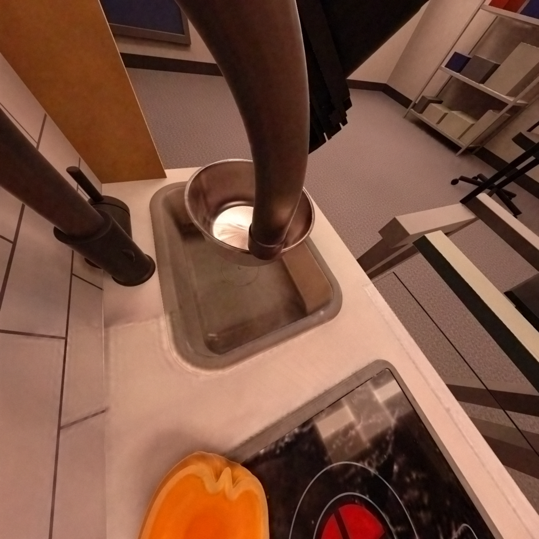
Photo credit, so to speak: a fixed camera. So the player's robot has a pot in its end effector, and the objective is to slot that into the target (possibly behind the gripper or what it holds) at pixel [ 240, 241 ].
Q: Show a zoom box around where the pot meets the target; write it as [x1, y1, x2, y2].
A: [120, 90, 430, 400]
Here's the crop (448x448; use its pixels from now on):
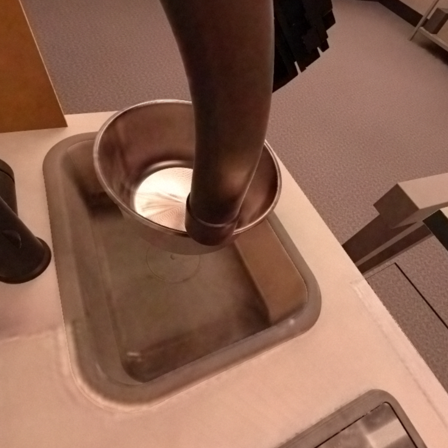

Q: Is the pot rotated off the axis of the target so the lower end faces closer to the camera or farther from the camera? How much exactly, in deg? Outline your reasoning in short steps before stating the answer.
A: If it were straight, the pot would be seen about 41° from end-on
It's seen about 39° from end-on
Its upper end leans 41 - 39 = 2° closer to the camera, so its lower end points farther from the camera
Final answer: Farther, 2°

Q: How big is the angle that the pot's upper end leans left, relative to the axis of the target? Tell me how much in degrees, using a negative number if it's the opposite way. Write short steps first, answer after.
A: Lower end at (186, 204)
30 mm back along its center line: (191, 177)
If it were straight, that would be at (188, 176)
The difference has a component of 2.7 px right
At about 1.42 px/mm, that's 2.7 / 1.42 = 1.9 mm
Its upper end leans asin(1.9 / 30) = 4° that way, so its lower end points left
Final answer: -4

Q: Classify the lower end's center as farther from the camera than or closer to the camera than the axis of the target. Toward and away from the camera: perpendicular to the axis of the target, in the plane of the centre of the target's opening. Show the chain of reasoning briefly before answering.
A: Lower end at (186, 204), target at (174, 219)
Gap along the axis ≈ 10.1 mm
Pushed straight in, it lands at (185, 211)
Its miss has a component of 8.1 px farther from the camera
Scale that way ≈ 0.95 px/mm
Offset = 8.1 / 0.95 = 8.5 mm
Final answer: Farther

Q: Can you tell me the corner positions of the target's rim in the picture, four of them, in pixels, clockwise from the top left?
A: (48, 142), (211, 125), (322, 308), (100, 408)

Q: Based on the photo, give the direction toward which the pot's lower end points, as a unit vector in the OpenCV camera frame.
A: [-0.23, 0.43, 0.87]

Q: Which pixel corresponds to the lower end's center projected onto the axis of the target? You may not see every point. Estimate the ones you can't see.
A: (174, 211)
